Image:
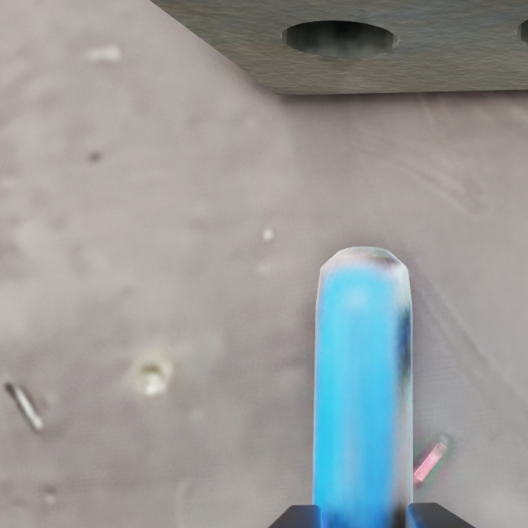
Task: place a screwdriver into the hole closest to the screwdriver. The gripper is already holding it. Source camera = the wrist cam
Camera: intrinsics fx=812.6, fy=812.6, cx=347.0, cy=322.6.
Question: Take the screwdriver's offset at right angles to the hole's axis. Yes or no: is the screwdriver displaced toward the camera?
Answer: Yes
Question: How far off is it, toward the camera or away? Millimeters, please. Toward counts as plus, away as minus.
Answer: +1.8 mm
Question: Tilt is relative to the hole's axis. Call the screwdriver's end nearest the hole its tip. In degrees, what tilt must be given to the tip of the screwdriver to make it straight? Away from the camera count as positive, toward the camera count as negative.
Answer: -17°
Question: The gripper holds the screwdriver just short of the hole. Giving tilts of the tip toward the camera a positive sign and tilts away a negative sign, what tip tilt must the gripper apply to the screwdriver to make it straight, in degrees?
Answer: +17°
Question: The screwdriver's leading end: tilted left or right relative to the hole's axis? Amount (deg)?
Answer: 1° left
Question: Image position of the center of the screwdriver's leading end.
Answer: (364, 252)
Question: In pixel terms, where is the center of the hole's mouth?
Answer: (339, 40)
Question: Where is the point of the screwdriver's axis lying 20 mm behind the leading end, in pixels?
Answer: (363, 379)
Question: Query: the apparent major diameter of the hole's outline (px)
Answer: 118
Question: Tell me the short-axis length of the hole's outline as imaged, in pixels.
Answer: 37
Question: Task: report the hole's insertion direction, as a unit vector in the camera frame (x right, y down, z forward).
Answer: [0.04, -1.00, -0.04]
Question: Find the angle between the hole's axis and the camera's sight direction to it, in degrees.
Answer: 73
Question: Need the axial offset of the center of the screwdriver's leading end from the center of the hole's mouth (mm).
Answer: 32.9
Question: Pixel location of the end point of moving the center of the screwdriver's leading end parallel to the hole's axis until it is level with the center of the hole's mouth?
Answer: (372, 37)
